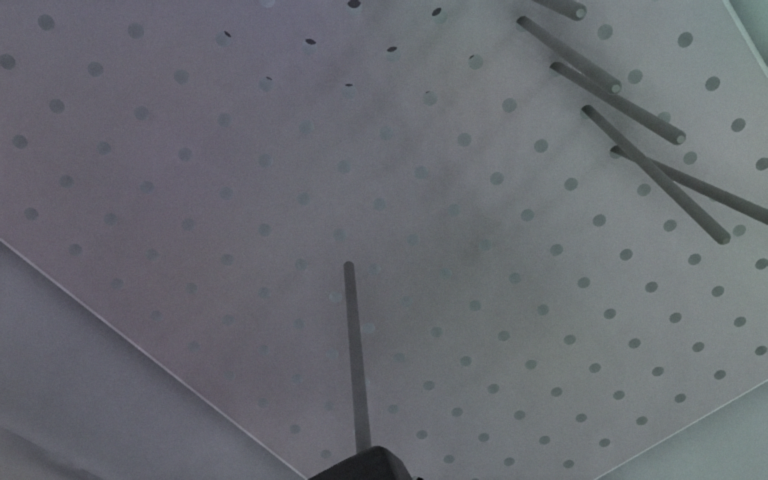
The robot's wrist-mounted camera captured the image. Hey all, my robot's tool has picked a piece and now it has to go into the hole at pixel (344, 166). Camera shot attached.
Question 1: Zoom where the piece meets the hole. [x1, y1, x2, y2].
[230, 80, 510, 360]
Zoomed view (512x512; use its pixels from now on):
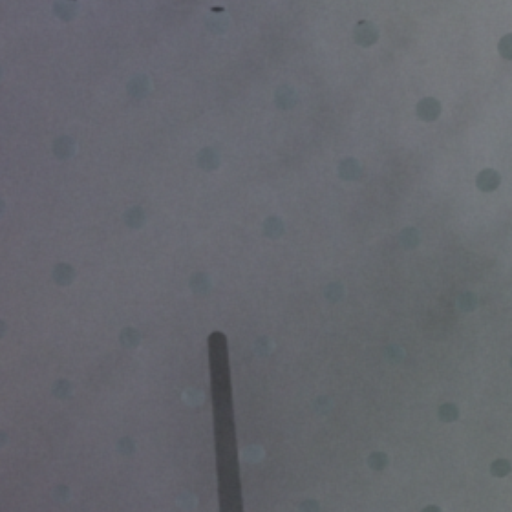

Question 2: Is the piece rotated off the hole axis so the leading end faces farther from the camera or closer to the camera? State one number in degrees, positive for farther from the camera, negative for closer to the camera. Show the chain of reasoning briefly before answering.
If it were straight, the piece would be seen about 29° from end-on
It's seen about 29° from end-on
Its back end leans 29 - 29 = 0°
Final answer: 0

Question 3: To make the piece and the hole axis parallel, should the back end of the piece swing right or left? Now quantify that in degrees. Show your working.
Leading end at [216, 336]
20 mm back along its center line: [227, 468]
If it were straight, that would be at [217, 468]
The difference has a component of 10.6 px right
At about 13.7 px/mm, that's 10.6 / 13.7 = 0.8 mm
Its back end leans asin(0.8 / 20) = 2° that way, so its leading end points left
Final answer: 2 degrees left

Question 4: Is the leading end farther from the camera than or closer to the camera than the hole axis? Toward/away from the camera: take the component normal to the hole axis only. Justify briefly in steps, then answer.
Leading end at [216, 336], hole at [208, 158]
Gap along the axis ≈ 20.6 mm
Pushed straight in, it lands at [216, 238]
Its miss has a component of 79.9 px farther from the camera
Scale that way ≈ 9.25 px/mm
Offset = 79.9 / 9.25 = 8.6 mm
Final answer: farther
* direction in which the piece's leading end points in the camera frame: [-0.09, -0.45, 0.89]
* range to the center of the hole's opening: 12.6 cm
